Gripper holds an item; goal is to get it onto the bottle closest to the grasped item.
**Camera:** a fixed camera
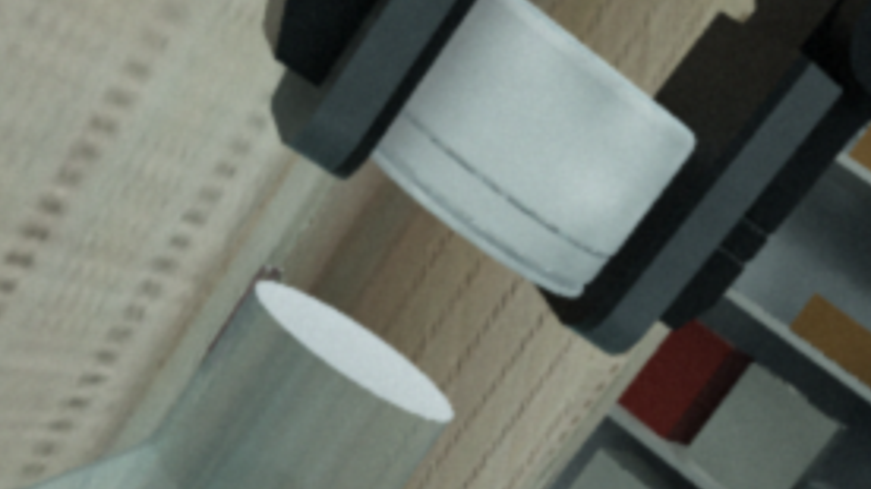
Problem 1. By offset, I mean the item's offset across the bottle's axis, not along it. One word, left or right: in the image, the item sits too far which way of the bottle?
right

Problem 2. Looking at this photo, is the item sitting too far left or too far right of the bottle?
It's sitting too far right.

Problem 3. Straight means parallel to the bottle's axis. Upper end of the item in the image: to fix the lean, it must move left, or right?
left

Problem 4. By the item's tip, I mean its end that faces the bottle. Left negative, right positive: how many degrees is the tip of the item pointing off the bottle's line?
-1.7°

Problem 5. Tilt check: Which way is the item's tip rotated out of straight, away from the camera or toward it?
The tip is rotated 4.3° away from the camera.

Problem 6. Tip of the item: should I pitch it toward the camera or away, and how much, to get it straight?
Toward, 4.3°

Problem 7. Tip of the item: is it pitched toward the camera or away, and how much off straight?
Away, 4.3°
